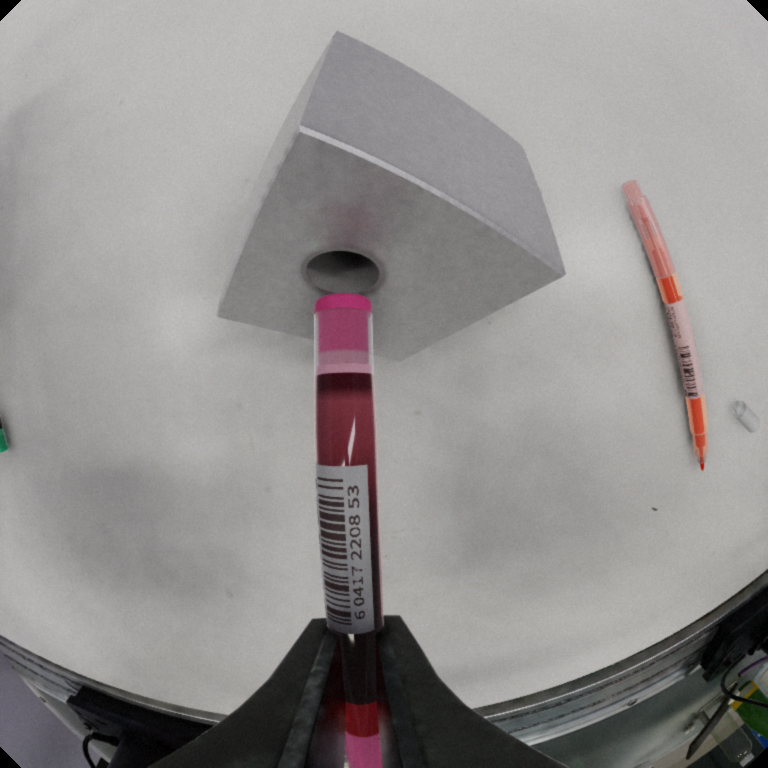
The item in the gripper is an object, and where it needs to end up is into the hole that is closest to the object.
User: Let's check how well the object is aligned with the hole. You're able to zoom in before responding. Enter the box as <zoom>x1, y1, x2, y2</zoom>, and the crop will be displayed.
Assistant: <zoom>180, 170, 500, 490</zoom>
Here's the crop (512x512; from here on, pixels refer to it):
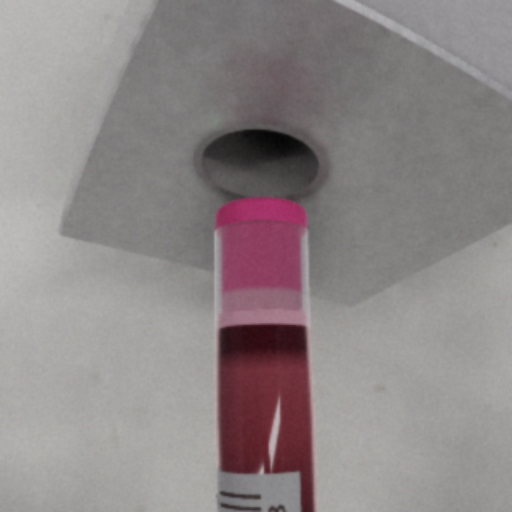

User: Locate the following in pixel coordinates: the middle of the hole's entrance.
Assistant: (259, 166)

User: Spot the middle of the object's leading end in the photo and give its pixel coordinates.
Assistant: (260, 209)

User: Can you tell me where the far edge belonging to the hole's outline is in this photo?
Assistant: (257, 197)

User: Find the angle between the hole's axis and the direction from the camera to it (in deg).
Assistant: 55°

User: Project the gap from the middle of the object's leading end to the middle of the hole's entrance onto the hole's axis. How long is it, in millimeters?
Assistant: 2.6 mm

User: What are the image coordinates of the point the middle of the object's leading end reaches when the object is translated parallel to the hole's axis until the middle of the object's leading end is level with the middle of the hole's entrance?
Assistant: (262, 189)

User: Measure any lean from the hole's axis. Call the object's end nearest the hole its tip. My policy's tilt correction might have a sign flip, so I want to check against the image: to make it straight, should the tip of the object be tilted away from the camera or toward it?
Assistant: The tip should be tilted away from the camera.

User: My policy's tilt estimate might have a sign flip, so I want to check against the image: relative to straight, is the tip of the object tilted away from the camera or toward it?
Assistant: The tip is tilted toward the camera.

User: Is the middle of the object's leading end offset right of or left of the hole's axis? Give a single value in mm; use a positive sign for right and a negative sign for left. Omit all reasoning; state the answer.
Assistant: 0.5

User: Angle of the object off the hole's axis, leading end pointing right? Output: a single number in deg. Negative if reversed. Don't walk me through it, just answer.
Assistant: -4

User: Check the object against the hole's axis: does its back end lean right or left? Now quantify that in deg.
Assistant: Right, 4°

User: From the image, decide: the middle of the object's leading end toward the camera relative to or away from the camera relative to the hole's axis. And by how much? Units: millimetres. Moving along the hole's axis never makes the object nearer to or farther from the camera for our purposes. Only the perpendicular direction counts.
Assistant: Away, 4.3 mm

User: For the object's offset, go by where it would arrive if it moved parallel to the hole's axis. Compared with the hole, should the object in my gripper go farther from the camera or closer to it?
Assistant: It should go closer to the camera.

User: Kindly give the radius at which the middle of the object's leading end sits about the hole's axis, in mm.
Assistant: 4.4 mm
